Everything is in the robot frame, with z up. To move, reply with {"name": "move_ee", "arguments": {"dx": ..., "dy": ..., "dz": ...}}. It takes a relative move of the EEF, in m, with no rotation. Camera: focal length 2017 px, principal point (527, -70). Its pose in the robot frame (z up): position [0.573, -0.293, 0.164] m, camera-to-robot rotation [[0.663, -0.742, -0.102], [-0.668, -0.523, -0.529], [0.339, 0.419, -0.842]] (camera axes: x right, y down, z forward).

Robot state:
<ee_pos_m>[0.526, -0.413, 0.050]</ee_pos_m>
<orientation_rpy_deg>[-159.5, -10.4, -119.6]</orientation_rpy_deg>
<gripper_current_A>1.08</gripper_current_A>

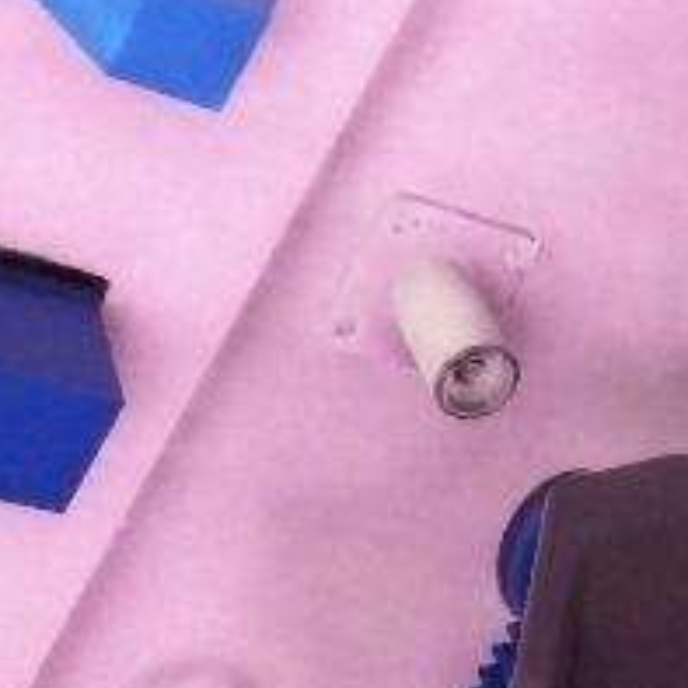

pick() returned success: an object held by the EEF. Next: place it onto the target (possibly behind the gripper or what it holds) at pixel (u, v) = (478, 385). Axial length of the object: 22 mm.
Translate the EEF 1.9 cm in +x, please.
{"name": "move_ee", "arguments": {"dx": 0.019, "dy": 0.000, "dz": 0.000}}
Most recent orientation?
[-159.5, -10.4, -119.6]
